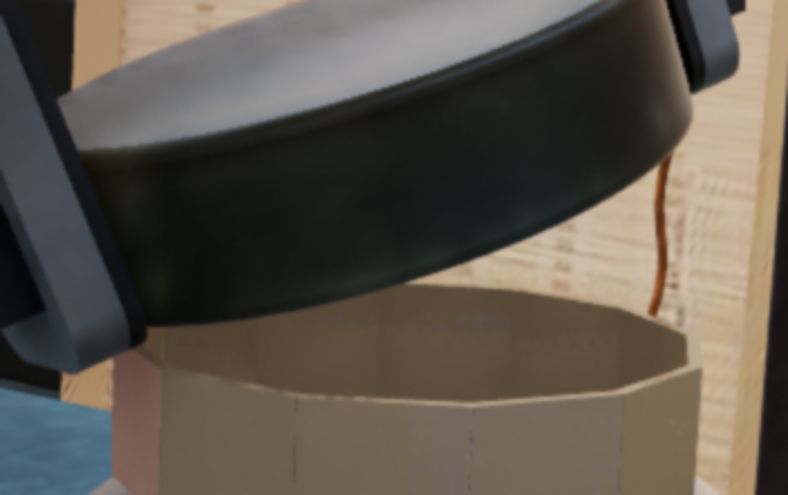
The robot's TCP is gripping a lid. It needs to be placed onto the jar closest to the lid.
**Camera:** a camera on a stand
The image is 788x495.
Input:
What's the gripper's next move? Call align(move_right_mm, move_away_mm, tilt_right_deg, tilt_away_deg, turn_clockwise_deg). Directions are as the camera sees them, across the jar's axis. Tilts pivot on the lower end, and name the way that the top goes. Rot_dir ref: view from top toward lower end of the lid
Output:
align(3.5, -7.0, 19, 7, 0)

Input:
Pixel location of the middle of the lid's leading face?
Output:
(392, 196)

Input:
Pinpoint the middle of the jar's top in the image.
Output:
(421, 334)

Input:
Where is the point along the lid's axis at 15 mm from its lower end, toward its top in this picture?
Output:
(347, 60)

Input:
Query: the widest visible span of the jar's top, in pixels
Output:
583 px

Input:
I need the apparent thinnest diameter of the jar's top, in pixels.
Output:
123 px

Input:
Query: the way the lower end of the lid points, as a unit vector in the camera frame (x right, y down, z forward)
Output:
[0.23, 0.91, 0.34]

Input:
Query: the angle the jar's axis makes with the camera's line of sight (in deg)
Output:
77.7°

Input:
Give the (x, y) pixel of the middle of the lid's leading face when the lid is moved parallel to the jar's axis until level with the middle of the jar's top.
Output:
(387, 319)
